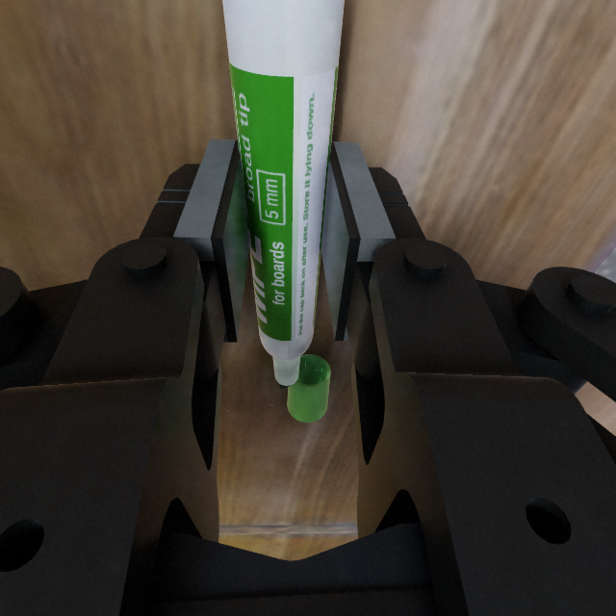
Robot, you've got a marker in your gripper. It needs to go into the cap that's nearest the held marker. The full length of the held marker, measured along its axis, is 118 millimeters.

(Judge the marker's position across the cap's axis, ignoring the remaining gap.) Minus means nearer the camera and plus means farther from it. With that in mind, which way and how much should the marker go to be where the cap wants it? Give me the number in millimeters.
+9.5 mm
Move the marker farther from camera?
Yes
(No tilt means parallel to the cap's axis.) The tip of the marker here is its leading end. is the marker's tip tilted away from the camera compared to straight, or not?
yes
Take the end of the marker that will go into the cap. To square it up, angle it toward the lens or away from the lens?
Toward the lens
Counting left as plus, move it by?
-9.1 mm
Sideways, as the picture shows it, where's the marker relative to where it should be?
Too far left
